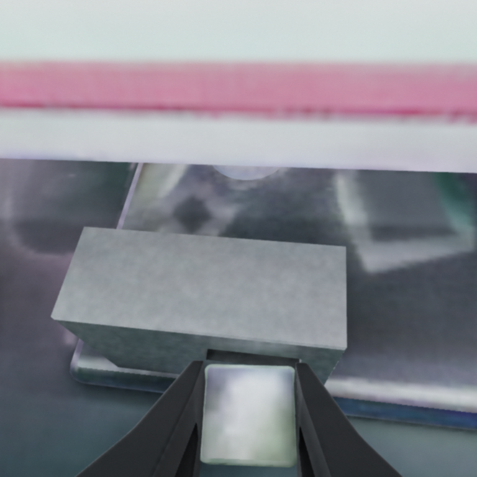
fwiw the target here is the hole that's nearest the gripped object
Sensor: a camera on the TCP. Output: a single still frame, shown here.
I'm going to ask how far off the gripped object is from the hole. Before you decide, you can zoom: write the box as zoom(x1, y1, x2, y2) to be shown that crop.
zoom(140, 287, 330, 477)
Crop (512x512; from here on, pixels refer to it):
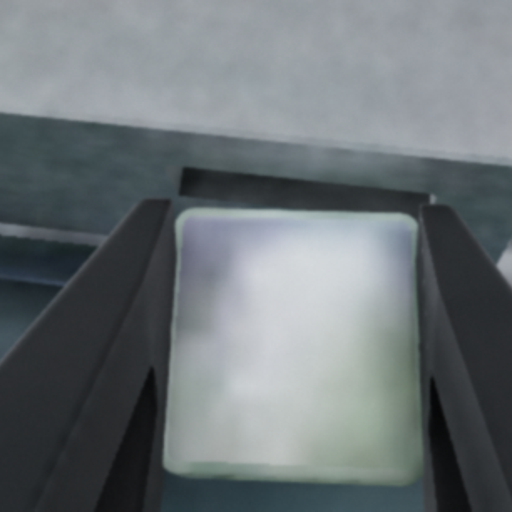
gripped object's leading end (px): (298, 219)
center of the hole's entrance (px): (299, 195)
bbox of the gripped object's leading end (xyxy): [175, 205, 420, 232]
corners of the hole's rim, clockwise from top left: (162, 164), (437, 194), (428, 223), (178, 195)
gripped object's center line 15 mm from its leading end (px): (294, 378)
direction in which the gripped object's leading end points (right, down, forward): [0.04, -0.86, 0.51]
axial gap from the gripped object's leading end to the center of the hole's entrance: 3.5 mm
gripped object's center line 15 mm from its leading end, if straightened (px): (280, 377)
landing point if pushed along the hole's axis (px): (301, 185)

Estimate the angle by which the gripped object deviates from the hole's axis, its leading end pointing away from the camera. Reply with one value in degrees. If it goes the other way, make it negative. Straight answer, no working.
1

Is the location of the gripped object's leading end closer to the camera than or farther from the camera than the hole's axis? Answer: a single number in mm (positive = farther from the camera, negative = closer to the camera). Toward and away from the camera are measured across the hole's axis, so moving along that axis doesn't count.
-4.2

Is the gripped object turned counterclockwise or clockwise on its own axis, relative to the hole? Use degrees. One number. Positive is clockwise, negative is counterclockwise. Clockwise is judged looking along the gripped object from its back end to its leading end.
1

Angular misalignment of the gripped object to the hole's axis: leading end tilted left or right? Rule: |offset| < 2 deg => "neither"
left

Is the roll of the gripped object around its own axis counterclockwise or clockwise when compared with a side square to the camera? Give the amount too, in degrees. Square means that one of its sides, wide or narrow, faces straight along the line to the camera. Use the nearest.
1 deg counterclockwise
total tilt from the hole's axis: 5 deg
